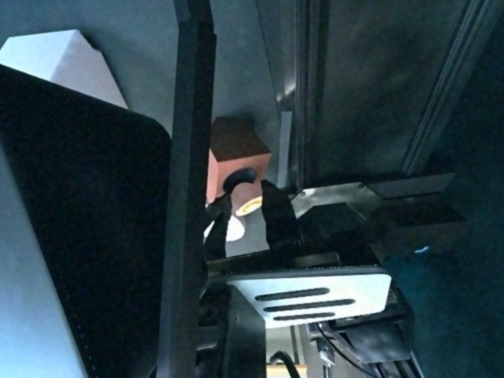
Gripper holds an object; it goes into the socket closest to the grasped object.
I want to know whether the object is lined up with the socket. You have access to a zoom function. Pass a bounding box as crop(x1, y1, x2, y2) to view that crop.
crop(190, 140, 290, 240)
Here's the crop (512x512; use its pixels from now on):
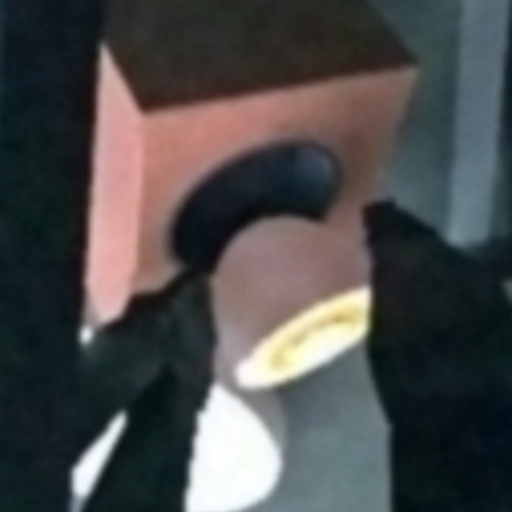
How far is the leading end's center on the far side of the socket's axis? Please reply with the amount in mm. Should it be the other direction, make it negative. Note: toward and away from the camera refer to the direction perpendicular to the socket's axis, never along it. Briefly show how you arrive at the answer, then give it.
Leading end at [252, 231], socket at [256, 213]
Gap along the axis ≈ 0.8 mm
Pushed straight in, it lands at [251, 228]
Its miss has a component of 10.5 px to the far side
Scale that way ≈ 2.58 px/mm
Offset = 10.5 / 2.58 = 4.1 mm
Answer: 4.1
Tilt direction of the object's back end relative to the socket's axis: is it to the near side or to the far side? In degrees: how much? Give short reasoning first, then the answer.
If it were straight, the object would be seen about 56° from end-on
It's seen about 65° from end-on
Its back end leans 65 - 56 = 9° to the far side, so its leading end points to the near side
Answer: Far side, 9°
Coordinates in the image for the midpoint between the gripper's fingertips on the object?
[294, 249]
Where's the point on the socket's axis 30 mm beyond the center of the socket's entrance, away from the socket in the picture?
[319, 319]
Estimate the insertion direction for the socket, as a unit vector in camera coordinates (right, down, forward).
[-0.46, -0.73, 0.51]
